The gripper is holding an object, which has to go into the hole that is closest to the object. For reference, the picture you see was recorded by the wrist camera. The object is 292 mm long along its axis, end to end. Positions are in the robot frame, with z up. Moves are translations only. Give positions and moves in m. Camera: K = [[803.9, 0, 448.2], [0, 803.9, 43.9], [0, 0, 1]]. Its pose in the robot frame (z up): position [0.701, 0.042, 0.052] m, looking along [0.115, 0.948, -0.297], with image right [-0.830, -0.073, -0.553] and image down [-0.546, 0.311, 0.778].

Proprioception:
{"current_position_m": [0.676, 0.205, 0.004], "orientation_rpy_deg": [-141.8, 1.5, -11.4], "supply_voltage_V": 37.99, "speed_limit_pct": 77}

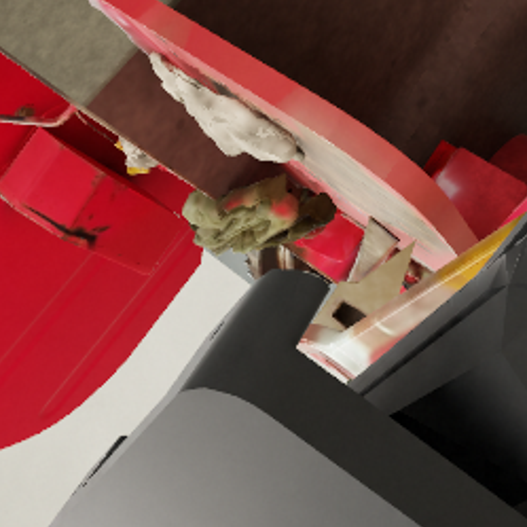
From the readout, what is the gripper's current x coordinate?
0.676 m
